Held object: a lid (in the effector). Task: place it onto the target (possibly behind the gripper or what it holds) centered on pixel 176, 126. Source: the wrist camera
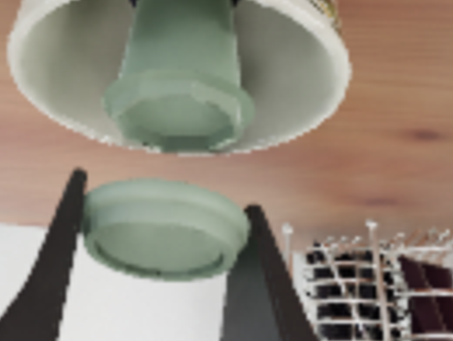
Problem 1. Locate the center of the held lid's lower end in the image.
(160, 219)

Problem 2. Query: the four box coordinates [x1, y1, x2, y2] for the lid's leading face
[75, 177, 248, 254]

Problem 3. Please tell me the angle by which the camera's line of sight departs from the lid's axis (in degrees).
66°

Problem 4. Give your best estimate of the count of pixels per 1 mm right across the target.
4.4

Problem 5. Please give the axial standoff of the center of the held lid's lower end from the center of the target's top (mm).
21 mm

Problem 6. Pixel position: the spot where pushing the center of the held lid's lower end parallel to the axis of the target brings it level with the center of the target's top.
(167, 126)

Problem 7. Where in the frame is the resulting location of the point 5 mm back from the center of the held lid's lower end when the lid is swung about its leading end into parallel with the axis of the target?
(159, 244)

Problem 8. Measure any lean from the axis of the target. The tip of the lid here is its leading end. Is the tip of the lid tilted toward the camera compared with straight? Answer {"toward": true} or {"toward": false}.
{"toward": false}

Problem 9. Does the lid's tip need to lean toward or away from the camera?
It needs to lean toward the camera.

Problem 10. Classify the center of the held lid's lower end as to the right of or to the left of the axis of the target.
left

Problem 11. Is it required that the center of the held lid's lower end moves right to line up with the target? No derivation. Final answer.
yes
